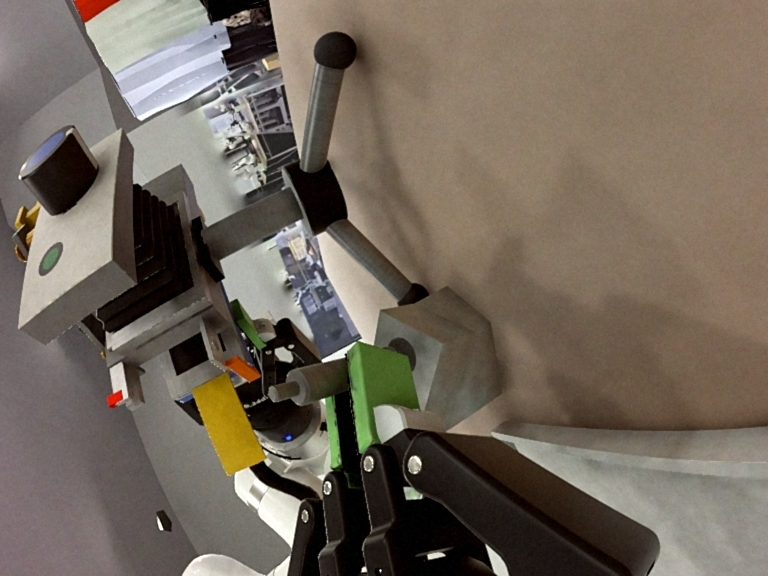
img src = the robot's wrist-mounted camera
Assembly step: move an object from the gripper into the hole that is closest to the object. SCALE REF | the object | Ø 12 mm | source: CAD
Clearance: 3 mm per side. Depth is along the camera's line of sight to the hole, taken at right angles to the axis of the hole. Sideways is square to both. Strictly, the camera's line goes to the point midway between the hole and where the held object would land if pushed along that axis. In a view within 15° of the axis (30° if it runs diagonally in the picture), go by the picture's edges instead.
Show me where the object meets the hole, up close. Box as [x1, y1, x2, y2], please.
[360, 280, 460, 380]
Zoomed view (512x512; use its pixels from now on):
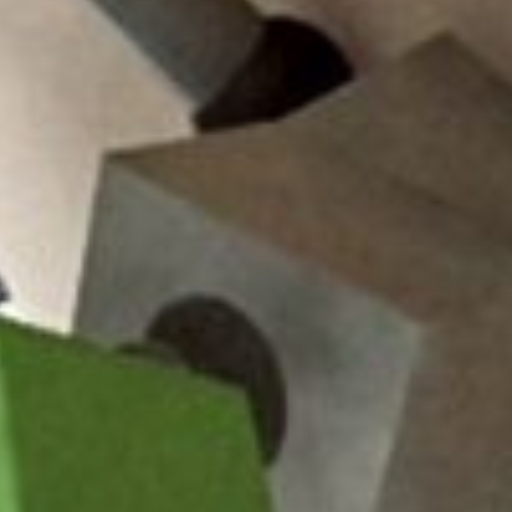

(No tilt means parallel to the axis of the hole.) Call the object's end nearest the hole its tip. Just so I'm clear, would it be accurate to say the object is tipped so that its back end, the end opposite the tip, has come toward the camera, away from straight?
Yes

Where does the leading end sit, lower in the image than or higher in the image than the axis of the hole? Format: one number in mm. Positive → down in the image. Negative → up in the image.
0.0

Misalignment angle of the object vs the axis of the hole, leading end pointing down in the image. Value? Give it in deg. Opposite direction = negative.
0

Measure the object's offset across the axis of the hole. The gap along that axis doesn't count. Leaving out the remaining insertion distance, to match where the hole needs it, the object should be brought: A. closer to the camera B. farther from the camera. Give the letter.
B

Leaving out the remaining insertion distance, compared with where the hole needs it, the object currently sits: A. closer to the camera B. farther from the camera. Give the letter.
A

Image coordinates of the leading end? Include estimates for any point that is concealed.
(218, 389)

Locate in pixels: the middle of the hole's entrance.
(210, 392)

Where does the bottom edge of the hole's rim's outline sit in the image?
(242, 487)

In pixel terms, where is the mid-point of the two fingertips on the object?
(21, 464)

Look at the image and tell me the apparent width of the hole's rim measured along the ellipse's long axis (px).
201

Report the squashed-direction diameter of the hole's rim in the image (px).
141

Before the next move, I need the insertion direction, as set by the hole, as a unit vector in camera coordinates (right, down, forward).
[0.71, -0.08, 0.70]

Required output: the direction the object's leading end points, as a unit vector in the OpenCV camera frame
[0.60, -0.02, 0.80]

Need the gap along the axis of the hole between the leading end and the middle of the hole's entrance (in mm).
1.8

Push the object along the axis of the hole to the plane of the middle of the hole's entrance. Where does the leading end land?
(232, 384)
